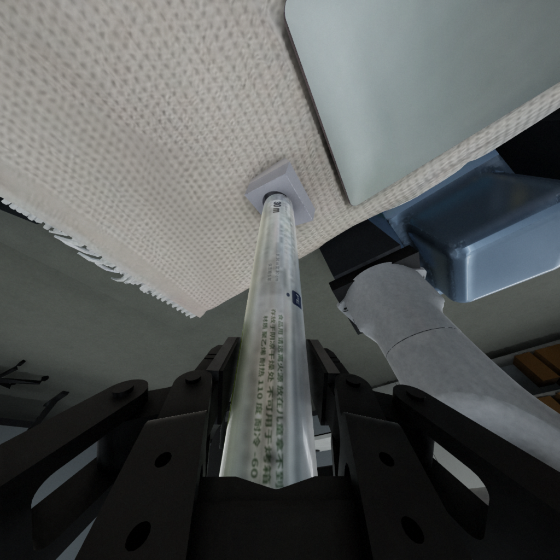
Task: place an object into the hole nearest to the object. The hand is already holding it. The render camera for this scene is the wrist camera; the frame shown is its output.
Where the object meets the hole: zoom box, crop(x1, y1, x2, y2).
crop(190, 150, 350, 310)
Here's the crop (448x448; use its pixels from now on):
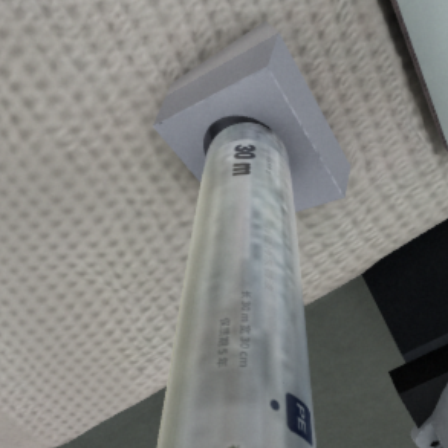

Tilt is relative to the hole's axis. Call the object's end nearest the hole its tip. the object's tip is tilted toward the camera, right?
no

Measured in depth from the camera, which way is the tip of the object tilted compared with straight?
Away from the camera
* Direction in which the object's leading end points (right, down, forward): [0.01, -0.75, 0.66]
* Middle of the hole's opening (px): (244, 153)
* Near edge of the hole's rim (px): (254, 119)

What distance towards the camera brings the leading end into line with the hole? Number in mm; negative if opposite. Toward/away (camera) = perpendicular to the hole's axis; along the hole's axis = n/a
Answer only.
-0.8
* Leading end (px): (247, 163)
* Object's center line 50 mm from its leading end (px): (245, 226)
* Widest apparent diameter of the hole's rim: 86 px
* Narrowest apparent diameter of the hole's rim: 66 px
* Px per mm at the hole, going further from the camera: 1.7
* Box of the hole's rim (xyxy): [203, 115, 285, 186]
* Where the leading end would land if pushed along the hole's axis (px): (250, 154)
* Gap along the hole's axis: 6.0 mm
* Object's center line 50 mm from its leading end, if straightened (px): (219, 251)
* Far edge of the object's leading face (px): (237, 200)

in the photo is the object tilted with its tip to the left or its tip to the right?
left

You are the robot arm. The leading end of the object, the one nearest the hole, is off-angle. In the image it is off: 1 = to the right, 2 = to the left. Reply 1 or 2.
2
